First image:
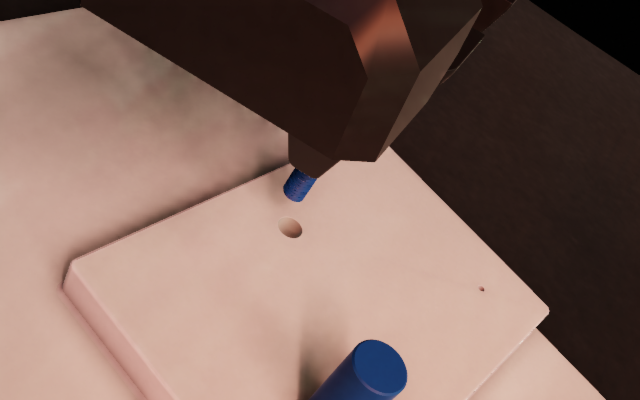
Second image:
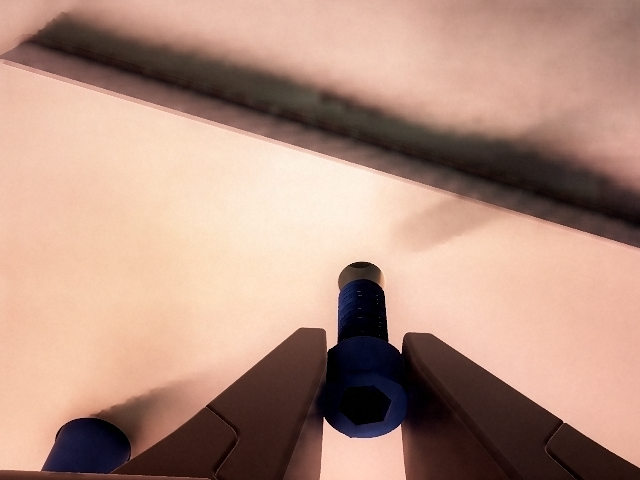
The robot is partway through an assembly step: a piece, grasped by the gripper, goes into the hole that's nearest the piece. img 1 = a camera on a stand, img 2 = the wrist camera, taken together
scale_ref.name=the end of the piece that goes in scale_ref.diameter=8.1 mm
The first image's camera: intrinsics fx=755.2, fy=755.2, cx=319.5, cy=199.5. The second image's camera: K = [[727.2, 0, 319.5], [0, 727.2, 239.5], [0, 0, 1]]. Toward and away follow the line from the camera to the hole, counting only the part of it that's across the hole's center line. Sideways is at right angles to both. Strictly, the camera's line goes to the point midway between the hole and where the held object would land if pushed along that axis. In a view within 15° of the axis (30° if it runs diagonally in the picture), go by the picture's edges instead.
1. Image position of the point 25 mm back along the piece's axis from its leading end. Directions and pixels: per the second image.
(364, 389)

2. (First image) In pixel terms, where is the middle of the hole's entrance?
(290, 227)

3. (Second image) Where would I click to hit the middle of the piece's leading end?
(361, 297)

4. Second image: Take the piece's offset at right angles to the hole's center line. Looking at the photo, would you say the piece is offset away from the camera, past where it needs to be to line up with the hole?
No

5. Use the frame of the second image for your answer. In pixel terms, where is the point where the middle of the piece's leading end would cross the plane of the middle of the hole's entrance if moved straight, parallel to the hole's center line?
(359, 257)

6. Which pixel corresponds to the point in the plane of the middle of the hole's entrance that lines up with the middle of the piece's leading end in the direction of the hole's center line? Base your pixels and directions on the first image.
(276, 219)

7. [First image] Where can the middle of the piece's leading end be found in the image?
(293, 192)

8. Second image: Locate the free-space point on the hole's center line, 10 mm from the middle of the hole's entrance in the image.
(363, 309)

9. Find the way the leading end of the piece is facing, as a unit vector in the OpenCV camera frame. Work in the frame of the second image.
[0.03, -0.46, 0.89]

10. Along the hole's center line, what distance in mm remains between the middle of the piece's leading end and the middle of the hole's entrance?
14.6 mm

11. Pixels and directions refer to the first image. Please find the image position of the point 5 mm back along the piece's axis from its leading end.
(299, 183)

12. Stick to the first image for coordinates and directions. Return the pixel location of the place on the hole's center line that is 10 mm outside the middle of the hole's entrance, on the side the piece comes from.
(301, 209)

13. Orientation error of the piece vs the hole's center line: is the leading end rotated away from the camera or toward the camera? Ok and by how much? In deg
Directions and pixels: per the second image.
Toward, 1°

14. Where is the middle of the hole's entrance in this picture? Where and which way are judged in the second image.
(361, 282)
